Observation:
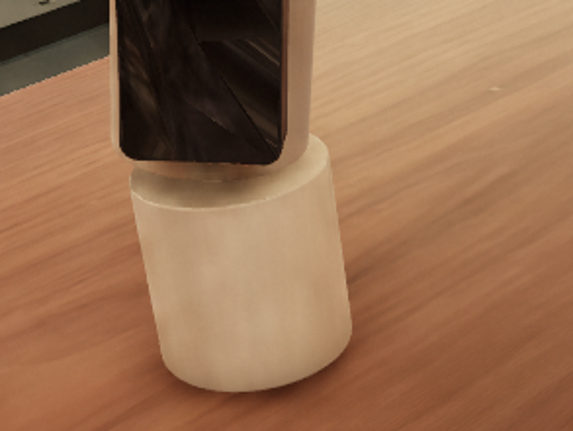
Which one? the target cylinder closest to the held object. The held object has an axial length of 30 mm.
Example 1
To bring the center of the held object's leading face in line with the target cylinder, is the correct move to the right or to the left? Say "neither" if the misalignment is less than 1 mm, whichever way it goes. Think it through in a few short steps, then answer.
Leading end at (210, 139), target cylinder at (228, 163)
Gap along the axis ≈ 2.8 mm
Pushed straight on, it lands at (213, 156)
Its miss has a component of 14.1 px to the left
Scale that way ≈ 6.95 px/mm
Offset = 14.1 / 6.95 = 2.0 mm
Answer: Right
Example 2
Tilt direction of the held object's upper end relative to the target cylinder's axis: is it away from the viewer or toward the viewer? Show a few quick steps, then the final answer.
If it were straight, the held object would be seen about 68° from end-on
It's seen about 66° from end-on
Its upper end leans 68 - 66 = 2° toward the viewer, so its leading end points away from the viewer
Answer: Toward
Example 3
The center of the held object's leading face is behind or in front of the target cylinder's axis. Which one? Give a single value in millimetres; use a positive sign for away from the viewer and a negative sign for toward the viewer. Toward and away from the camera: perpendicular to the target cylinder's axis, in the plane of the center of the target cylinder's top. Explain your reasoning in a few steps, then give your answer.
Leading end at (210, 139), target cylinder at (228, 163)
Gap along the axis ≈ 2.8 mm
Pushed straight on, it lands at (213, 156)
Its miss has a component of 8.7 px away from the viewer
Scale that way ≈ 2.68 px/mm
Offset = 8.7 / 2.68 = 3.2 mm
Answer: +3.2
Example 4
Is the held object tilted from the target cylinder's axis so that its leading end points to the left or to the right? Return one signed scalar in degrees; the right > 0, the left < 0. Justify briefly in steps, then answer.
Leading end at (210, 139)
10 mm back along its center line: (211, 74)
If it were straight, that would be at (199, 74)
The difference has a component of 11.4 px to the right
At about 7.07 px/mm, that's 11.4 / 7.07 = 1.6 mm
Its upper end leans asin(1.6 / 10) = 9° that way, so its leading end points to the left
Answer: -9
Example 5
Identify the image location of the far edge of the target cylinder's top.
(222, 126)
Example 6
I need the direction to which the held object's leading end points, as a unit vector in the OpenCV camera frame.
[-0.03, 0.92, 0.39]
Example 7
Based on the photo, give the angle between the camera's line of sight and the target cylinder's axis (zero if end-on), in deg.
67 degrees
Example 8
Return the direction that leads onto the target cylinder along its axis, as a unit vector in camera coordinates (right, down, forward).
[0.13, 0.92, 0.36]
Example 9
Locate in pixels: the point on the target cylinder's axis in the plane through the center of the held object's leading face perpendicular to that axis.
(225, 145)
